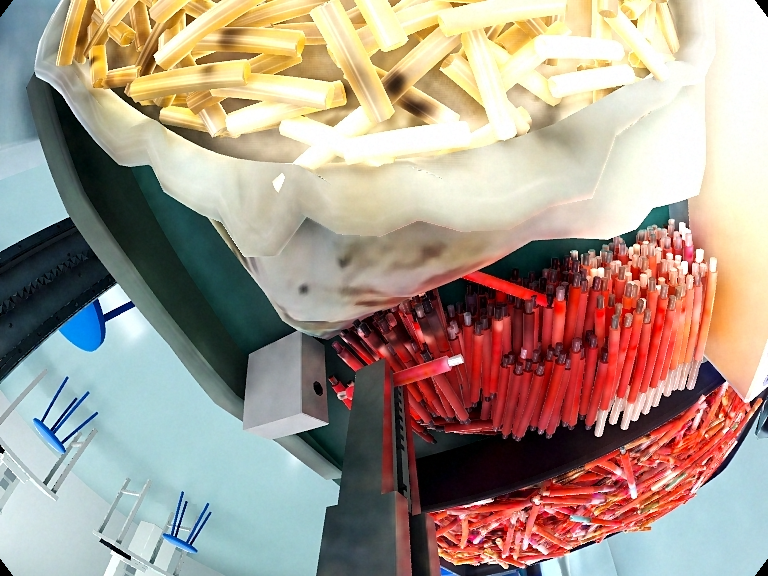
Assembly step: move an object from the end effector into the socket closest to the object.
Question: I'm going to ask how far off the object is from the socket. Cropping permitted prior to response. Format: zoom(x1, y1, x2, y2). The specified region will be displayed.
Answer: zoom(280, 350, 380, 450)
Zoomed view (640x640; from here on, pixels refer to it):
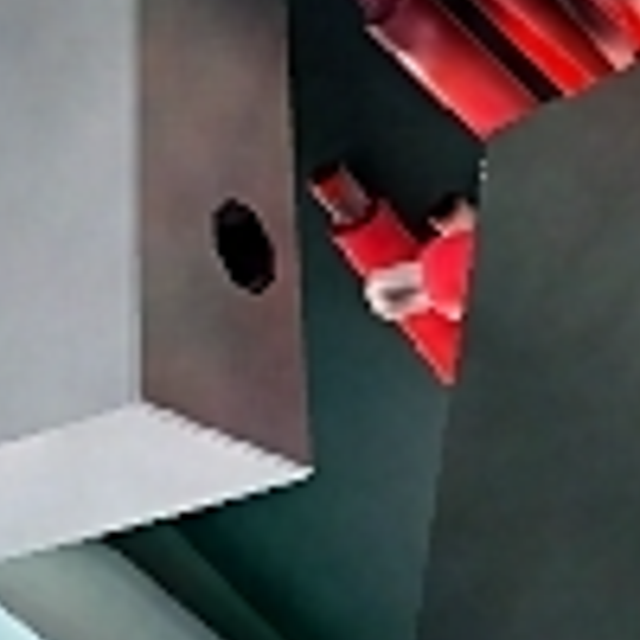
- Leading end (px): (378, 296)
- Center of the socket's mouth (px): (244, 246)
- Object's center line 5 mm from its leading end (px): (442, 279)
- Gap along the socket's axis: 1.13 cm
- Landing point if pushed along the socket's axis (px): (237, 344)

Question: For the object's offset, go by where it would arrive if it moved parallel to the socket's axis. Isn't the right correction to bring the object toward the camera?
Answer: No

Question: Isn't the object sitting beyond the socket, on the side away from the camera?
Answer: No
